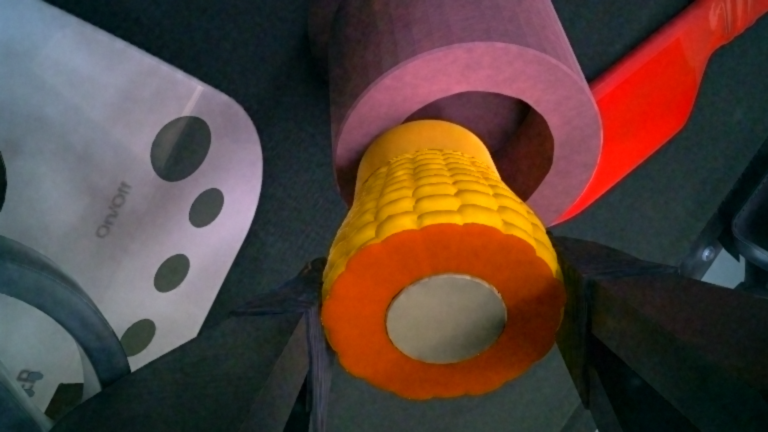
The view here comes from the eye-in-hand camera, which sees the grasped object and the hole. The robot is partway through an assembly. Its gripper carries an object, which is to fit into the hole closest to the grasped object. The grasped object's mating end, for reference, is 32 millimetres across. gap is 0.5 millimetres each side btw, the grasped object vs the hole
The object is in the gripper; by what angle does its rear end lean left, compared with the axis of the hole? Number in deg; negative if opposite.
1
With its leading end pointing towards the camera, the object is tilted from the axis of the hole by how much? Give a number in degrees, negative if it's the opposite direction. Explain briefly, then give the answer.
If it were straight, the object would be seen about 40° from end-on
It's seen about 35° from end-on
Its rear end leans 40 - 35 = 5° towards the camera, so its leading end points away from the camera
Final answer: -5
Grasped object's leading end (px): (425, 177)
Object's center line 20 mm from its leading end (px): (434, 242)
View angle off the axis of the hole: 40°
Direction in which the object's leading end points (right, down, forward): [-0.04, -0.60, 0.80]
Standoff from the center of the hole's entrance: 2.3 mm
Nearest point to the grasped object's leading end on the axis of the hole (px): (470, 169)
